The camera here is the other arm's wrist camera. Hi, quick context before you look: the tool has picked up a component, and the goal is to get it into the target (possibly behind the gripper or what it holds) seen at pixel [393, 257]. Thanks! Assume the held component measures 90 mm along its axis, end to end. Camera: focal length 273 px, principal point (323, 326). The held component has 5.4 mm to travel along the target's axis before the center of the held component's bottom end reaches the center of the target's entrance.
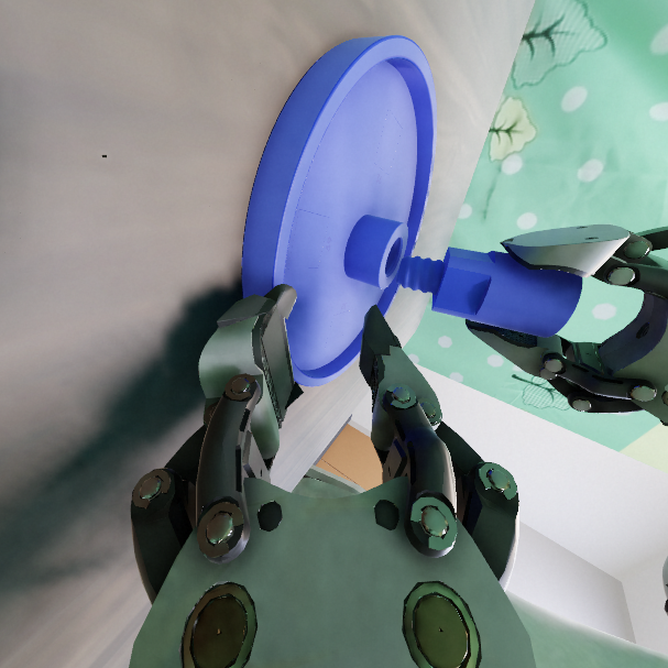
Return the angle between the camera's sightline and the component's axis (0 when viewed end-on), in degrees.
88°
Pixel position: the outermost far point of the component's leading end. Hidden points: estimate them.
(399, 270)
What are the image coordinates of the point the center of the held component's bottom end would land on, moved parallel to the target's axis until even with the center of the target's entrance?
(391, 267)
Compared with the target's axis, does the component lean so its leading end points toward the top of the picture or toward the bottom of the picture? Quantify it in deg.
Down, 5°
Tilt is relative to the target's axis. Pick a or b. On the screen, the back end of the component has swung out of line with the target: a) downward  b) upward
b
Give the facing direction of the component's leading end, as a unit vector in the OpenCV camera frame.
[-0.93, -0.25, 0.25]
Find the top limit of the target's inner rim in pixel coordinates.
(400, 237)
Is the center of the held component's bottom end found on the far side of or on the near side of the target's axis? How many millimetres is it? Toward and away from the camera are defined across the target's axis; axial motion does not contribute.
Can't tell exactly from this view: probably between 0.0 mm and 11.0 mm to the far side. I'd look again from closer, or from another side.
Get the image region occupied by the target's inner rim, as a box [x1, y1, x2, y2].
[385, 237, 402, 276]
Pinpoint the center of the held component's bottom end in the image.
(398, 270)
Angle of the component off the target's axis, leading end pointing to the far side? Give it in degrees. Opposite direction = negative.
-13
